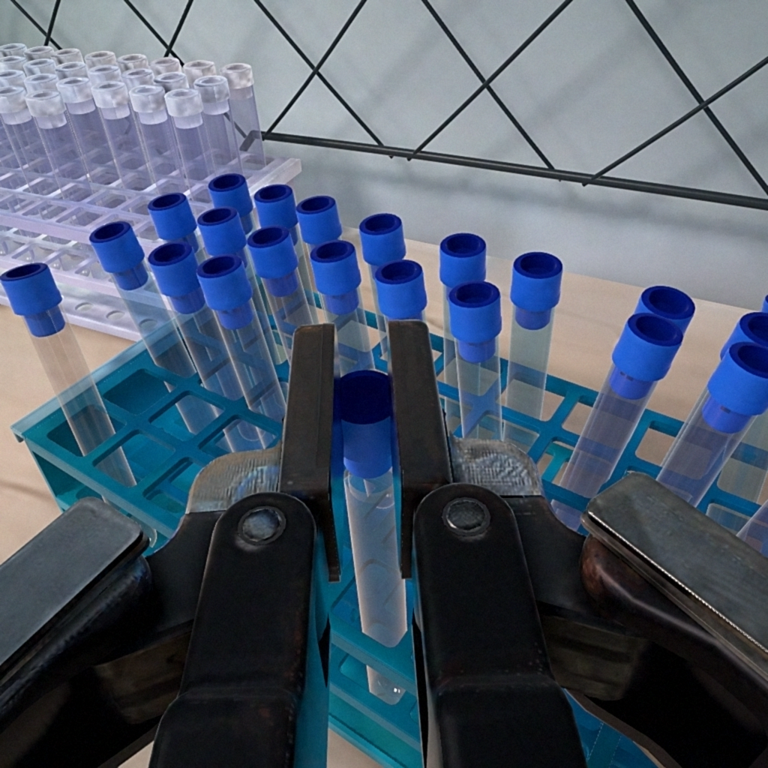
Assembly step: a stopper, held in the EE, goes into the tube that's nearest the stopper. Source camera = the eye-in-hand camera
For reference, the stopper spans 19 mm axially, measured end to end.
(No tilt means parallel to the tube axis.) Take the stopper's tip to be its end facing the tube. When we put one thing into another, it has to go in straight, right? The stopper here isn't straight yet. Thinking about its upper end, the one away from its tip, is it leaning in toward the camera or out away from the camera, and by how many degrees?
In toward the camera, 6 degrees.
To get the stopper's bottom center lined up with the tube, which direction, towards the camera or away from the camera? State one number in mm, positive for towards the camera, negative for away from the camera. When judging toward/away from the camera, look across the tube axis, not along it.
-2.7
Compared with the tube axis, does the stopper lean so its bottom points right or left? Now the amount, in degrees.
0°
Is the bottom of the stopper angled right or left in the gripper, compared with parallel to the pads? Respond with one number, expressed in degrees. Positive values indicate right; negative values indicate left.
1
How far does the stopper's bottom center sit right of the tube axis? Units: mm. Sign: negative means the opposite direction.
-0.3
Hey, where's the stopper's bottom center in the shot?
(369, 460)
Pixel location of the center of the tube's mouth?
(372, 474)
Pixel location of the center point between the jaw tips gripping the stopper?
(363, 364)
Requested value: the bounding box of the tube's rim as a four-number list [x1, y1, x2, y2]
[348, 457, 396, 493]
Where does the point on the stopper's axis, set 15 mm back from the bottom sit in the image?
(365, 410)
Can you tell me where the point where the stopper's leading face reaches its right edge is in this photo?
(394, 458)
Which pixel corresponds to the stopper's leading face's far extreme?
(367, 440)
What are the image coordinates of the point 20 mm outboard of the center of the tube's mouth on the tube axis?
(366, 402)
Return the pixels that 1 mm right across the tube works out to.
4.9
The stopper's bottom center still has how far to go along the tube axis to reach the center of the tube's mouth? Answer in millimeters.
7.2 mm
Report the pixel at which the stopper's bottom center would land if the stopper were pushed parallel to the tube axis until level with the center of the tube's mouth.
(371, 484)
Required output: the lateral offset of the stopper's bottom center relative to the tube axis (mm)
2.7 mm
